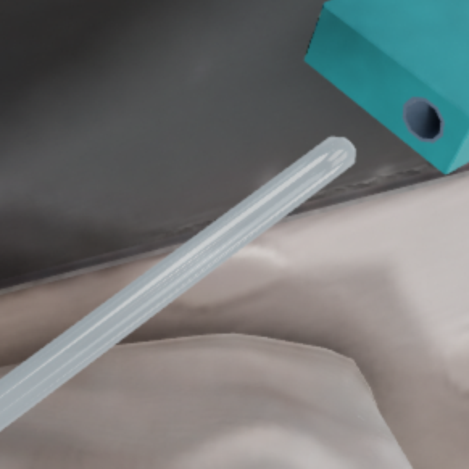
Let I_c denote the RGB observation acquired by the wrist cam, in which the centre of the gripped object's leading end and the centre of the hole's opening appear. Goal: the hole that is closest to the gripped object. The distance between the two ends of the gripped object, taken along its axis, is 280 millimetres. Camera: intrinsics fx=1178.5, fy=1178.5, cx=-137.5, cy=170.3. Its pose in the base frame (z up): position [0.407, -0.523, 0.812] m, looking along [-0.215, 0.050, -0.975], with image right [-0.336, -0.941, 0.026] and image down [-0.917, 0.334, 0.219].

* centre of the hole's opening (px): x=423, y=119
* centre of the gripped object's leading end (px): x=347, y=146
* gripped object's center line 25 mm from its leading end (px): x=257, y=213
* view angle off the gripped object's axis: 51 degrees
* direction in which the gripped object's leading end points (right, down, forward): [0.80, -0.50, 0.34]
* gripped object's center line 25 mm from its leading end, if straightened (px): x=248, y=198
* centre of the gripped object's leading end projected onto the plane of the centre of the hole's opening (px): x=410, y=112
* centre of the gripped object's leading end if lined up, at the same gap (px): x=359, y=153

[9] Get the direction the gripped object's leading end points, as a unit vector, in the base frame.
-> [0.12, -0.90, -0.42]

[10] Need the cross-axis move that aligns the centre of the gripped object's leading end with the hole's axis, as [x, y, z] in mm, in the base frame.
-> [-1.4, -1.0, 2.3]

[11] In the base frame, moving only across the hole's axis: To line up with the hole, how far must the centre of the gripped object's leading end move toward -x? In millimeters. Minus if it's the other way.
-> 1.4

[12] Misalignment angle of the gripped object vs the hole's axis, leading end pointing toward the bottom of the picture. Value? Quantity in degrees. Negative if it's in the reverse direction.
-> -7

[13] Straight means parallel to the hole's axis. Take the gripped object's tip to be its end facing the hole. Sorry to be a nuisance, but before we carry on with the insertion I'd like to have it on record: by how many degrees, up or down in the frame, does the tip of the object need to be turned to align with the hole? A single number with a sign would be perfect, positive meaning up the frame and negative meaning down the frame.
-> -7°

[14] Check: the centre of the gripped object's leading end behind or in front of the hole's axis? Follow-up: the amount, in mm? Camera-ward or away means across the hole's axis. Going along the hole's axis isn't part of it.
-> 1.7 mm behind
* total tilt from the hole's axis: 7 degrees
